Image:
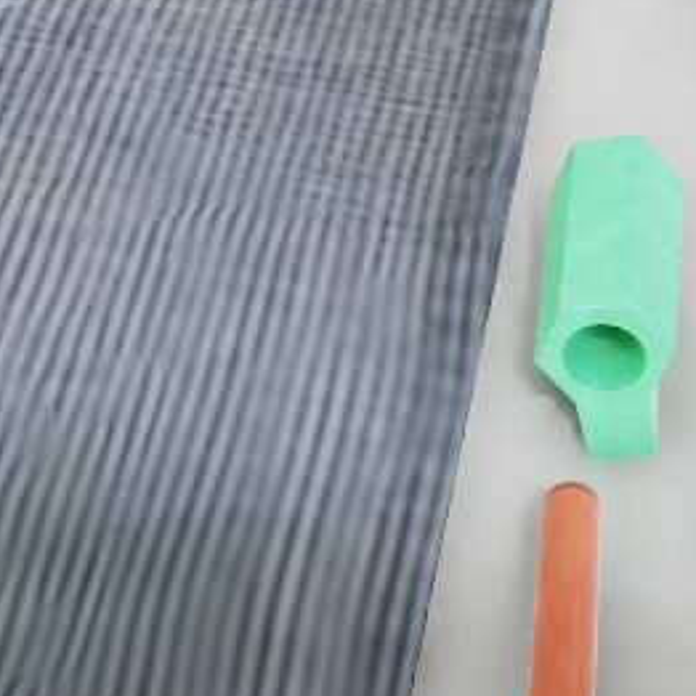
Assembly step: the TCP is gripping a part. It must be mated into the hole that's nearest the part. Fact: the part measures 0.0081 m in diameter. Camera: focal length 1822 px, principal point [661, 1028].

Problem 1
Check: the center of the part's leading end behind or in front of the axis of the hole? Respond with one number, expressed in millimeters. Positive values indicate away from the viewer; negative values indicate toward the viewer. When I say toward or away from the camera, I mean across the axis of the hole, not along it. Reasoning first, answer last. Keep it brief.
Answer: Leading end at [572, 506], hole at [604, 358]
Gap along the axis ≈ 22.4 mm
Pushed straight in, it lands at [581, 386]
Its miss has a component of 30.2 px away from the viewer
Scale that way ≈ 5.53 px/mm
Offset = 30.2 / 5.53 = 5.5 mm
Answer: 5.5
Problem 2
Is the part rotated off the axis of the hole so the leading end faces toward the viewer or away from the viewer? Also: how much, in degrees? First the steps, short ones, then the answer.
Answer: Leading end at [572, 506]
30 mm back along its center line: [564, 642]
If it were straight, that would be at [557, 682]
The difference has a component of 35.7 px toward the viewer
At about 5.0 px/mm, that's 35.7 / 5.0 = 7.1 mm
Its tail end leans asin(7.1 / 30) = 14° that way, so its leading end points away from the viewer
Answer: away, 14°
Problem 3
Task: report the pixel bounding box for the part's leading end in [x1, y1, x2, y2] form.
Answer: [542, 479, 601, 531]
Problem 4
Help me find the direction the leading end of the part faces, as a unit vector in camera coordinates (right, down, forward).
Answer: [0.00, -0.76, 0.66]
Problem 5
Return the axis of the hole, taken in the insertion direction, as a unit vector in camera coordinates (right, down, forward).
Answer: [0.04, -0.89, 0.46]
